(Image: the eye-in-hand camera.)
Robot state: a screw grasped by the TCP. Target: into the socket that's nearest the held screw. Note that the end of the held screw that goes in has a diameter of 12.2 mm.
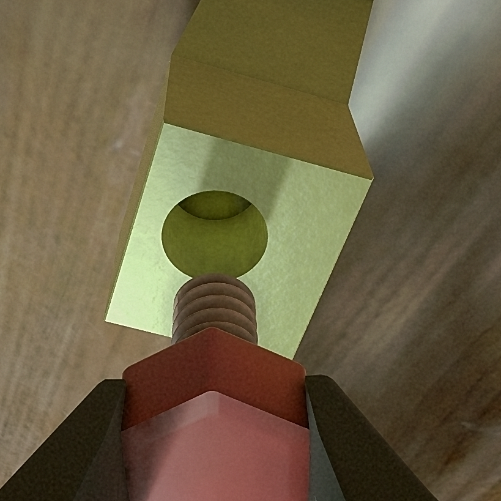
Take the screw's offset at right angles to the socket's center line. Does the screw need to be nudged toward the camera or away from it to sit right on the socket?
Toward it

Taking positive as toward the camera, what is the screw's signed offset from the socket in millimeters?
-5.5 mm

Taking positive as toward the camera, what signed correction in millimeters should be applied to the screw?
+5.5 mm
